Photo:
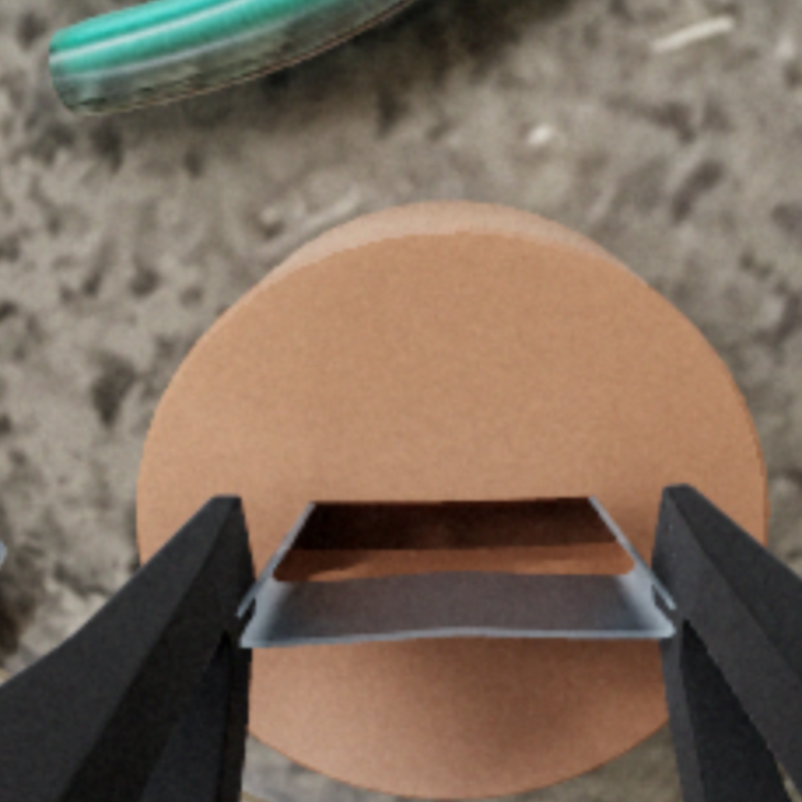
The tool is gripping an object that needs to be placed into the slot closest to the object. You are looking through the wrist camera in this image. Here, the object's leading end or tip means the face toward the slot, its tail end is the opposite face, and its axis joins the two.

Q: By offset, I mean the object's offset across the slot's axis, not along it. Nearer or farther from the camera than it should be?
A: nearer

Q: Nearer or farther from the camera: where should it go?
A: farther

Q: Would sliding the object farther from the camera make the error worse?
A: No

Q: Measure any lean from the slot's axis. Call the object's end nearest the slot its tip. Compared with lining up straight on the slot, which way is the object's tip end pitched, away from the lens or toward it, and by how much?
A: Away from the lens, 9.2°
